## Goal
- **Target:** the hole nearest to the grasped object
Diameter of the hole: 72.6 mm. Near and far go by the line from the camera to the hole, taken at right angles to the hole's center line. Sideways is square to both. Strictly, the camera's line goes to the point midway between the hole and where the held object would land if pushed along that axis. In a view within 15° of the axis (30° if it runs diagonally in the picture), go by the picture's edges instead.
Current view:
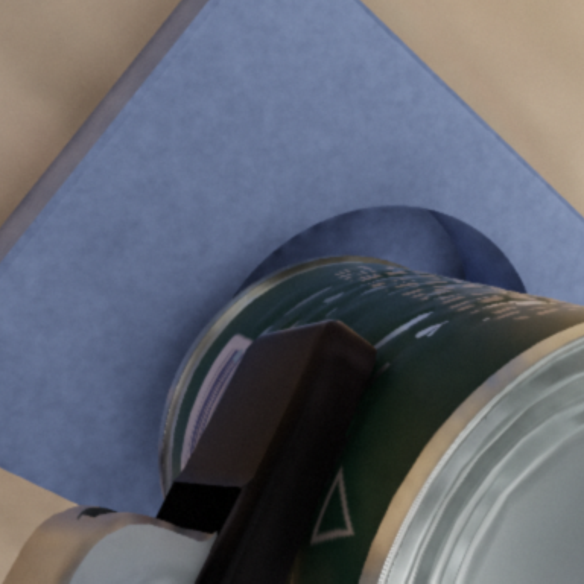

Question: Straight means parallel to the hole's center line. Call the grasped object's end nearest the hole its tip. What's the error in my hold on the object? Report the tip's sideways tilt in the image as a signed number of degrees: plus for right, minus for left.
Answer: -11°
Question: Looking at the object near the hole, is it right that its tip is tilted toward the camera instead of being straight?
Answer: No
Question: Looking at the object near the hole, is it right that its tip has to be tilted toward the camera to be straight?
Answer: Yes
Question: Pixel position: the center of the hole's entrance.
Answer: (382, 380)
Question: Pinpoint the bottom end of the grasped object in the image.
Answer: (337, 429)
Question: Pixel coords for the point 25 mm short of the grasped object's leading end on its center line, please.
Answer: (401, 472)
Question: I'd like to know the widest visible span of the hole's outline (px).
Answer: 360
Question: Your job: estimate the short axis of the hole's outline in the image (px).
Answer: 307
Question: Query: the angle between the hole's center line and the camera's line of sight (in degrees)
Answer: 31
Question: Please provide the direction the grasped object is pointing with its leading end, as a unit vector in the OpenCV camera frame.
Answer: [-0.50, -0.09, 0.86]
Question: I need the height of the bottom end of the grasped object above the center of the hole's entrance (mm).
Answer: 7.9
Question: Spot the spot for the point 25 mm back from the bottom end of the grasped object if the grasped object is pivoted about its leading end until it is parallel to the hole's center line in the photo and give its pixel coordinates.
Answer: (383, 497)
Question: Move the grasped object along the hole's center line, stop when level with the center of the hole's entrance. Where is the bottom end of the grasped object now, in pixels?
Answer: (325, 412)
